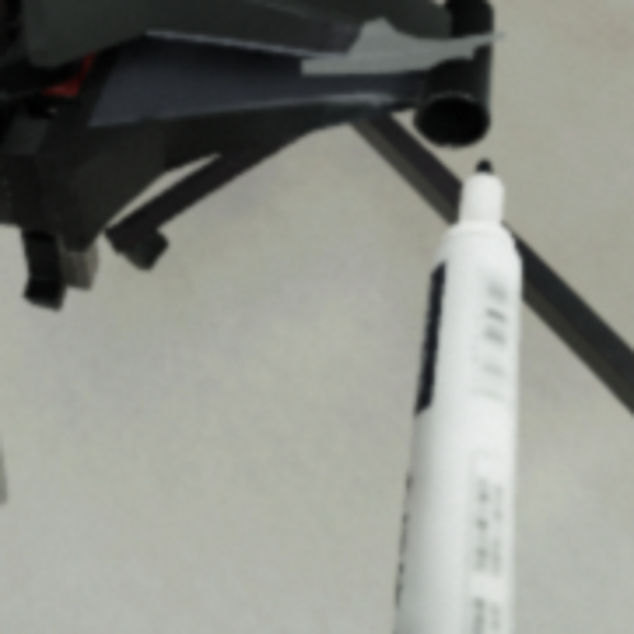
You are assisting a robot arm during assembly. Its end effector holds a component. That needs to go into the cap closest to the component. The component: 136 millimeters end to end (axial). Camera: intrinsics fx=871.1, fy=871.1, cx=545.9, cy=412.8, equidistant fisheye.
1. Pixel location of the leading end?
[484, 161]
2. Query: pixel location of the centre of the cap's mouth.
[452, 122]
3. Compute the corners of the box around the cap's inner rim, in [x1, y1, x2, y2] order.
[420, 98, 483, 145]
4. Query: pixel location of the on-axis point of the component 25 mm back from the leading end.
[477, 255]
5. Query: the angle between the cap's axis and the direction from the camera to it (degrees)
42
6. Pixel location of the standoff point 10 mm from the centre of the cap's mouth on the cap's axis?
[447, 159]
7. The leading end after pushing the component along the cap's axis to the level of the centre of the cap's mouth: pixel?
[485, 151]
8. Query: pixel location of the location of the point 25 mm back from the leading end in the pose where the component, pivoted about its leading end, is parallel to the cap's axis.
[477, 262]
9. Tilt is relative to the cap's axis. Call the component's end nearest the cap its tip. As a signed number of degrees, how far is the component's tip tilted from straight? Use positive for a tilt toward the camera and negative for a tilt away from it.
-4°
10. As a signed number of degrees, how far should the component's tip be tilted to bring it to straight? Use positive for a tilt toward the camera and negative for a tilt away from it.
+4°
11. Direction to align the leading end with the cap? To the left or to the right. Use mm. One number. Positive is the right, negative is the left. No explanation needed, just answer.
-6.8
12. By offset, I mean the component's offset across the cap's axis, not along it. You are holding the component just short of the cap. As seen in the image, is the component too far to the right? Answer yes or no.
Yes
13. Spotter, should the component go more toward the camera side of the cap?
Yes
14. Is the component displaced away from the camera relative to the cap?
Yes
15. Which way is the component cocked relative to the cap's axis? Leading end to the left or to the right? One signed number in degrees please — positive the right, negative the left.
0
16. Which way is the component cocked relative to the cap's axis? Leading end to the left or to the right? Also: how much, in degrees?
0°
